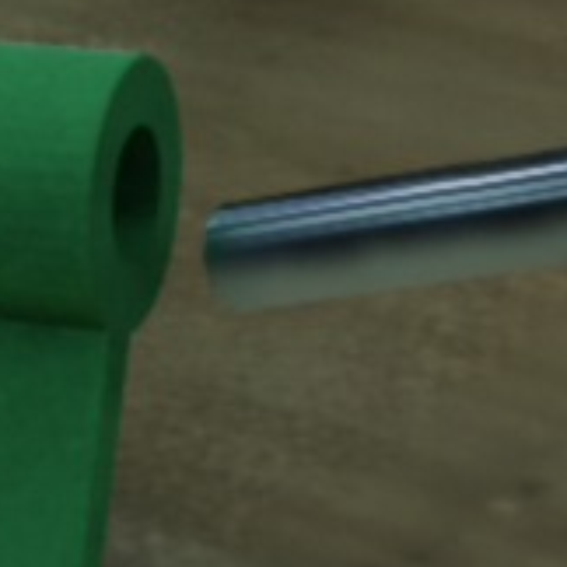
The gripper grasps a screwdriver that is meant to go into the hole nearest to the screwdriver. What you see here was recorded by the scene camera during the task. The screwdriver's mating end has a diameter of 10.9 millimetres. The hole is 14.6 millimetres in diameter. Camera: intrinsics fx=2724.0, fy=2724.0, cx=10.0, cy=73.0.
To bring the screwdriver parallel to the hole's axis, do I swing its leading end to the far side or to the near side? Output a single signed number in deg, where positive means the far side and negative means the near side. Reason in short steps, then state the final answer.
If it were straight, the screwdriver would be seen about 73° from end-on
It's seen about 58° from end-on
Its back end leans 73 - 58 = 15° to the near side, so its leading end points to the far side
Answer: -15
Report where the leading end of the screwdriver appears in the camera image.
(230, 257)
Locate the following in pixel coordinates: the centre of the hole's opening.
(136, 195)
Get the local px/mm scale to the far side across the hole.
3.2
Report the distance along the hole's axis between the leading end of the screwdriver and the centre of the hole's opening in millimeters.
10.4 mm
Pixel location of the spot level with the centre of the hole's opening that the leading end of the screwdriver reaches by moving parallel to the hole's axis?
(132, 246)
